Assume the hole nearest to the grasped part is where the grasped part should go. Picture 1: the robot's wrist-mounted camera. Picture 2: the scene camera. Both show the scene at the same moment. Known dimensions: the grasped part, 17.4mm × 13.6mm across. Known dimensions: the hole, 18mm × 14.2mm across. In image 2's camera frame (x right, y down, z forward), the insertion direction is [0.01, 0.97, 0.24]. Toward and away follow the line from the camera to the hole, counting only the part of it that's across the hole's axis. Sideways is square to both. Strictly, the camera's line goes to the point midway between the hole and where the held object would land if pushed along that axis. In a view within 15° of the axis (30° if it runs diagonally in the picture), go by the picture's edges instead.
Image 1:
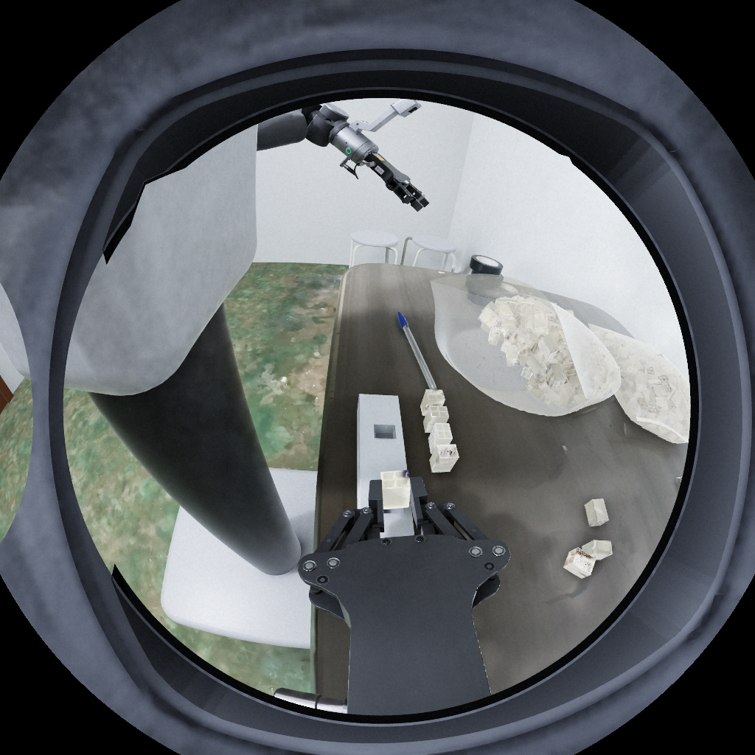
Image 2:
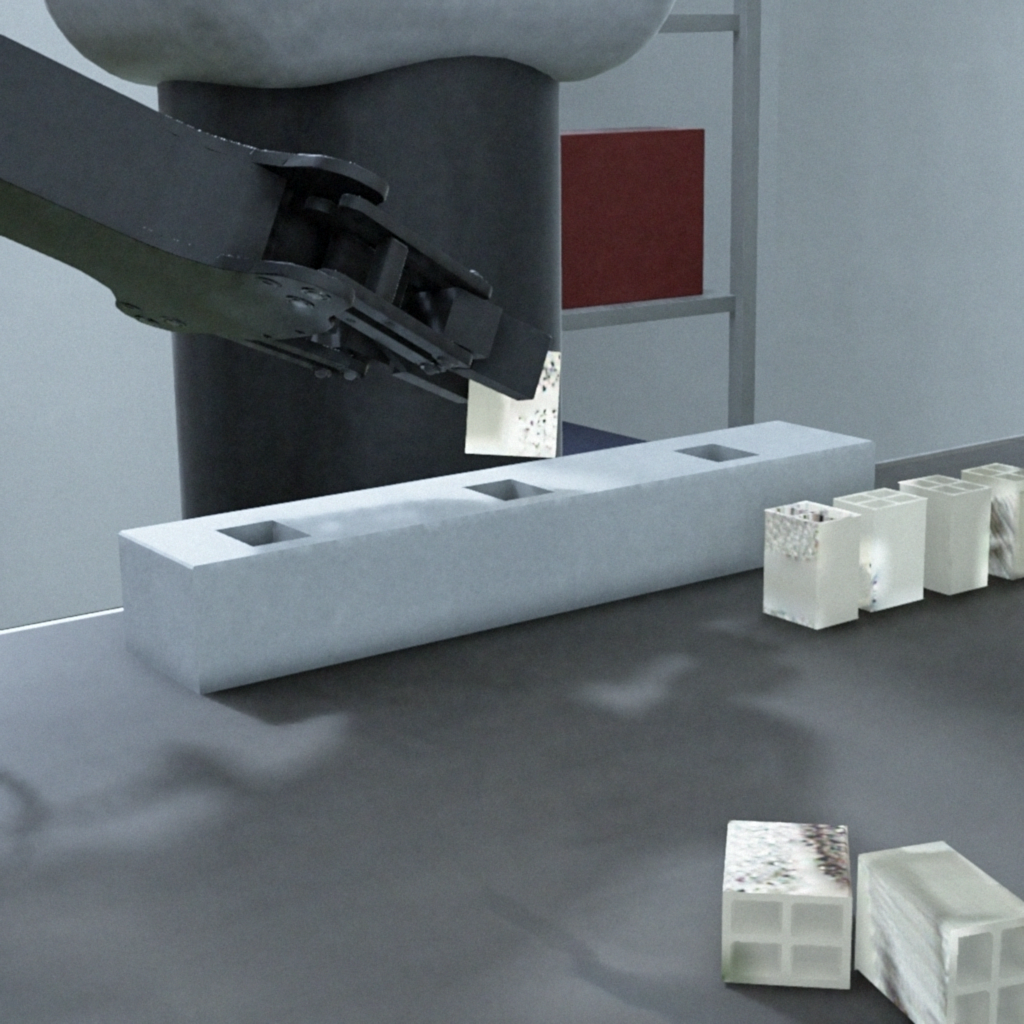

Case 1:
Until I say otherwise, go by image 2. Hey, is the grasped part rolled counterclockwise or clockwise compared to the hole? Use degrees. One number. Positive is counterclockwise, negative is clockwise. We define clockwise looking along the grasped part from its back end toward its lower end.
1.0
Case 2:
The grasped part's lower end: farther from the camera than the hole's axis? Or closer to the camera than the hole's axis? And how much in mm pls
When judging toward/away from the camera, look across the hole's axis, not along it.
Closer, 2 mm
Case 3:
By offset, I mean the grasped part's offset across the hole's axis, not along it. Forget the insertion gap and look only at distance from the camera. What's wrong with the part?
Too close to the camera.
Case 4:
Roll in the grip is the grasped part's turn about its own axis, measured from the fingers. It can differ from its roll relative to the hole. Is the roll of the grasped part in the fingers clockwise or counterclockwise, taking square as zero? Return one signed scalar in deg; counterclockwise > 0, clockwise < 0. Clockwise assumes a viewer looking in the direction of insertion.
3.0
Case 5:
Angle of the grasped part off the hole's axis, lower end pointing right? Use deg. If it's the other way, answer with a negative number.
-4.1
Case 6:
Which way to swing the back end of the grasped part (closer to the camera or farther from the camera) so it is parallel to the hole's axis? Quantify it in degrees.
Closer, 12.3°
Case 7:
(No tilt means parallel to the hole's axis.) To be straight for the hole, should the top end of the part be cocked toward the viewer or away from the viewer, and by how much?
Toward the viewer, 12.3°
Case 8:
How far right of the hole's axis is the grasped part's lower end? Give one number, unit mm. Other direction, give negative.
1
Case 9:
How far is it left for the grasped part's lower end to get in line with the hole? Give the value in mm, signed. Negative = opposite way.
1
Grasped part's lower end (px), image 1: [394, 500]
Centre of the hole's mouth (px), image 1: [390, 504]
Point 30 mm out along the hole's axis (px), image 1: [398, 486]
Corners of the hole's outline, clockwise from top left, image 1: [377, 495], [402, 495], [403, 513], [378, 513]
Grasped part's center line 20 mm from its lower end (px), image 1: [395, 483]
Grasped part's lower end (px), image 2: [510, 455]
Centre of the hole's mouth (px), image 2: [508, 489]
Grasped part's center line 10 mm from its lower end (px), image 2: [512, 411]
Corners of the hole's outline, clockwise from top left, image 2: [461, 487], [510, 478], [555, 492], [505, 501]
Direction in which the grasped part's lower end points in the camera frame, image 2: [-0.06, 1.00, 0.03]
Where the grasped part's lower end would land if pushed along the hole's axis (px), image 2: [510, 491]
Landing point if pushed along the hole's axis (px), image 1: [392, 504]
